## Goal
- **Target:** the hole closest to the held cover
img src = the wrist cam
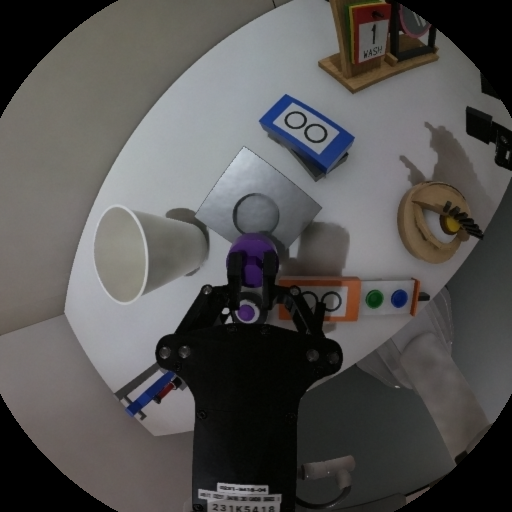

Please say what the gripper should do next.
Shift the held cover 26.2 mm toward the camera. Then push it straight in.
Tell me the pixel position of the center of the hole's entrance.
(255, 216)
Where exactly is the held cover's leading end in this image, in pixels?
(253, 255)
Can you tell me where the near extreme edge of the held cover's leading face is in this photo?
(254, 232)
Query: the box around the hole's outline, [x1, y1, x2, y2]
[232, 193, 279, 238]
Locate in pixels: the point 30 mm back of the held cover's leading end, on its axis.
(251, 272)
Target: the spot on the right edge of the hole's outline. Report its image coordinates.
(279, 218)
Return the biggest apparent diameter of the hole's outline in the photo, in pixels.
47 px
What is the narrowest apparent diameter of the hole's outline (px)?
46 px
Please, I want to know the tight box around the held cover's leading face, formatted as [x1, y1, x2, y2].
[229, 232, 276, 276]
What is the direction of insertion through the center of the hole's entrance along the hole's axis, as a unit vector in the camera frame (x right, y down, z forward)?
[0.02, -0.39, 0.92]
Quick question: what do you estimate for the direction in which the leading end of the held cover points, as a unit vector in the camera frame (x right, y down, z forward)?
[0.01, -0.38, 0.93]
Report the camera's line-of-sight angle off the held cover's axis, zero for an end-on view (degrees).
22°
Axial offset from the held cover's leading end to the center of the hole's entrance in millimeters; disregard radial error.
Can't tell exactly from nearly end-on: roughly 23 to 42 mm. A look from the side would help.
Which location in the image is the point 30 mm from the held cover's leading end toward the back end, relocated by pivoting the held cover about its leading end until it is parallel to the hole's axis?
(251, 273)
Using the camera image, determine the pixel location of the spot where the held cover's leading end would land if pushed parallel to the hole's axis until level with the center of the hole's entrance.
(253, 244)
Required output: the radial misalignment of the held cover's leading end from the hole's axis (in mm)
26.2 mm
